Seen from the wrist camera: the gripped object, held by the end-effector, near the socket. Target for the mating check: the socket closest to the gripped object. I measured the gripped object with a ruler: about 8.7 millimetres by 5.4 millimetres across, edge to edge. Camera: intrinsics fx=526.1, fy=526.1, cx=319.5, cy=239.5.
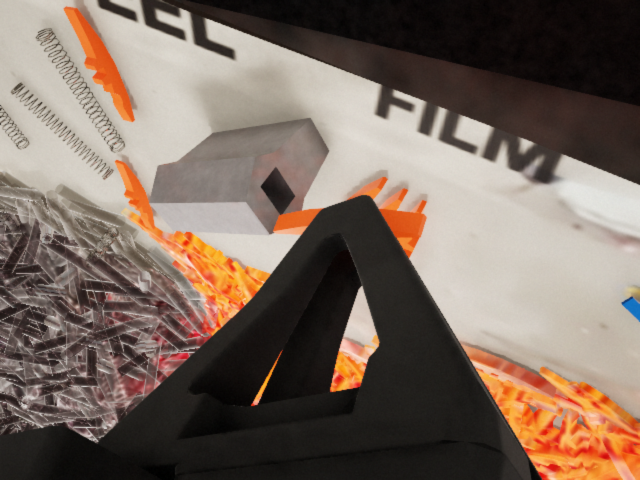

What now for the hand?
Roll the gripped object 15.1 degrees clockwise, as seen from its back end. Move the gripped object 9.8 mm up in the image and 6.3 mm farther from the camera. Then guide it straight in.
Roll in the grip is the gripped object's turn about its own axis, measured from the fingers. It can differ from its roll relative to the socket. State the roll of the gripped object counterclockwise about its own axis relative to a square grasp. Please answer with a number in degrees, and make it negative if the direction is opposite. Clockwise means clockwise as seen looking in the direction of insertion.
+11.6
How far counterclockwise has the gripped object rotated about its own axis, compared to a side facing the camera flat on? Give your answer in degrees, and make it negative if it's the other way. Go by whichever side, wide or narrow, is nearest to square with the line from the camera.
-28.6
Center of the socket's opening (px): (278, 191)
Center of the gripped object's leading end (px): (277, 224)
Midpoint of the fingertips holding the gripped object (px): (354, 217)
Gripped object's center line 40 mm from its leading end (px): (394, 226)
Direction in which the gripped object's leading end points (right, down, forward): [-0.76, -0.03, 0.65]
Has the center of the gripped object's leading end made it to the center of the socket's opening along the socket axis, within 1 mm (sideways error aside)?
No
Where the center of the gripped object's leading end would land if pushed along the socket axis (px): (263, 223)
